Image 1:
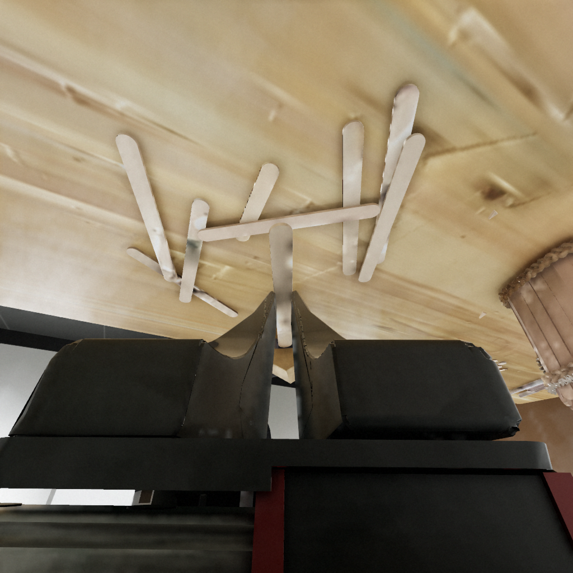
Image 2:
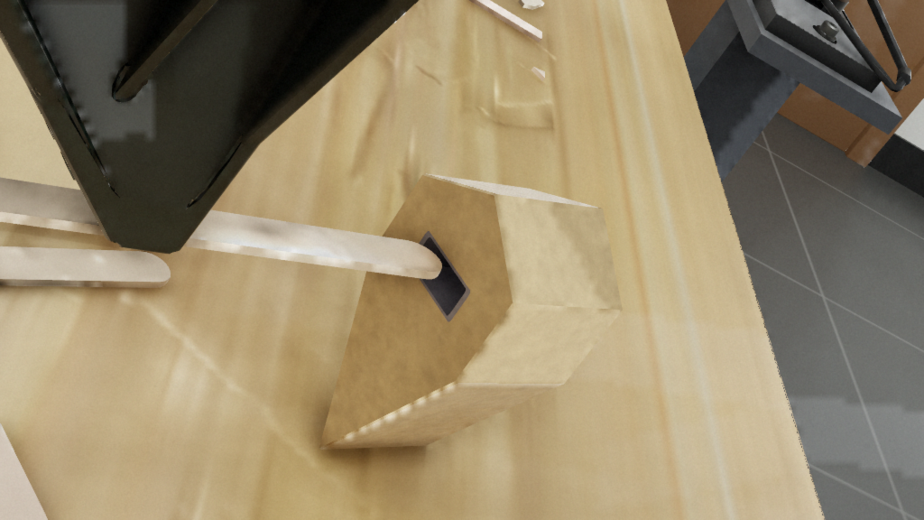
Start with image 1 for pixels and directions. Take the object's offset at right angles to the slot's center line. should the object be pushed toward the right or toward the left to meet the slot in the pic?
toward the right
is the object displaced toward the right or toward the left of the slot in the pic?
toward the left
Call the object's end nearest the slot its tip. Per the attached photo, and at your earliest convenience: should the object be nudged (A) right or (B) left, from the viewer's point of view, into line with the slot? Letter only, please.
A
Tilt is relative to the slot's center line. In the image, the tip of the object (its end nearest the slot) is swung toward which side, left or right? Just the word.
left
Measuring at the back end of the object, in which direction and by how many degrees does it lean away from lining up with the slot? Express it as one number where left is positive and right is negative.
-6°
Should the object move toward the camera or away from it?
away
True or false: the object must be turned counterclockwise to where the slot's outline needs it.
False
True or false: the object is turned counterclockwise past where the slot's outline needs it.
True
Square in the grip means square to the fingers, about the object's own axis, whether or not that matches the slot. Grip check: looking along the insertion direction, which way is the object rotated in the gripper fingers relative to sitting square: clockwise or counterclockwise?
Counterclockwise
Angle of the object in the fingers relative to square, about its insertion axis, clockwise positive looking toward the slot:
-6°
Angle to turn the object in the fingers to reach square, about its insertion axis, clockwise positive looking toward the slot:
+6°
